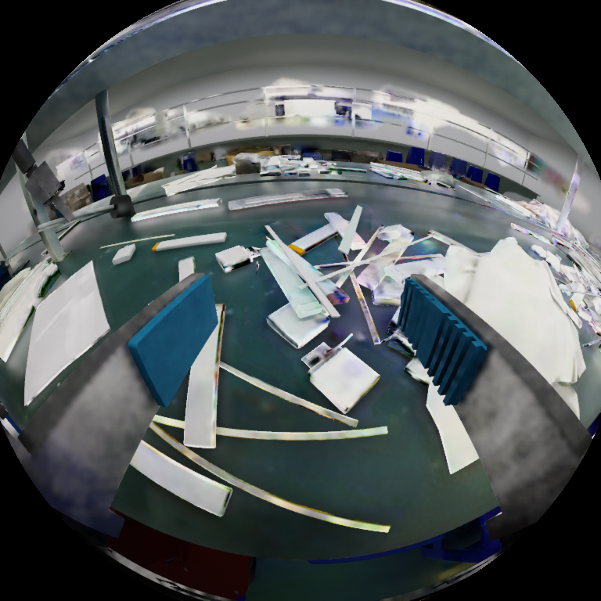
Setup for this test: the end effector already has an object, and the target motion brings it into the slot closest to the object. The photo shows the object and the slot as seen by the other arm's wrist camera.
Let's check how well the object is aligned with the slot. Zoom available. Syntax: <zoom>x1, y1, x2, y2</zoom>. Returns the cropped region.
<zoom>50, 160, 150, 260</zoom>
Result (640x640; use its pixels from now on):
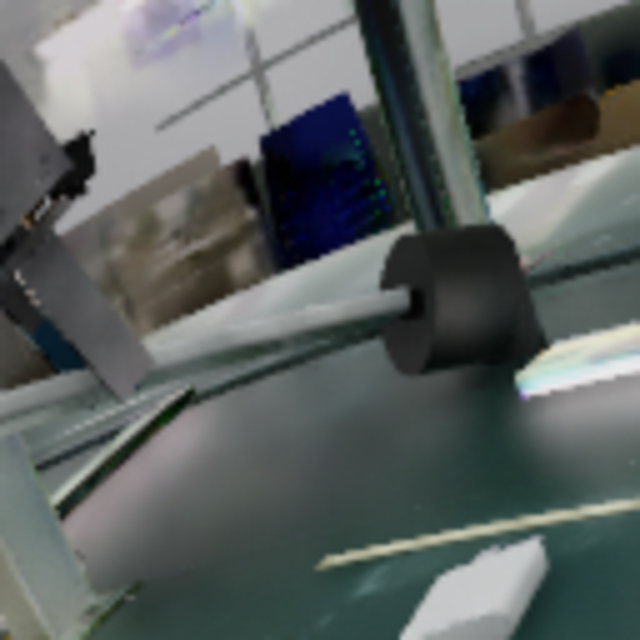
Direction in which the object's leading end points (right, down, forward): [0.26, -0.42, 0.87]
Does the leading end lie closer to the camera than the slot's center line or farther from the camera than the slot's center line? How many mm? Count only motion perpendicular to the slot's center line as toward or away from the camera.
Hard to tell from this view: somewhere between 4.0 mm closer and 21.0 mm farther. A closer look or another angle would help.
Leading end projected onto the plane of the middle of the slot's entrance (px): [403, 305]
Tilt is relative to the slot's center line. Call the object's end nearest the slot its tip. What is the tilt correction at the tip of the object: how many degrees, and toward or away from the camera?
3° toward the camera
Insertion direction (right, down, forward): [0.31, -0.39, 0.87]
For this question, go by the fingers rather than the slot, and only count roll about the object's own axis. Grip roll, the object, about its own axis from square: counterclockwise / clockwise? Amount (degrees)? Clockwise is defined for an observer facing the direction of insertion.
Unclear from this view: probably between 9 degrees clockwise and 19 degrees counterclockwise. A closer look or another angle would help.
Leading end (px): [391, 307]
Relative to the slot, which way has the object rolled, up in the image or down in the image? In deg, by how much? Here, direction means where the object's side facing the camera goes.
Can't tell exactly from this view: somewhere between 15 degrees up and 13 degrees down. A closer look or another angle would help.
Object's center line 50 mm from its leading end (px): [305, 327]
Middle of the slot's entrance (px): [405, 305]
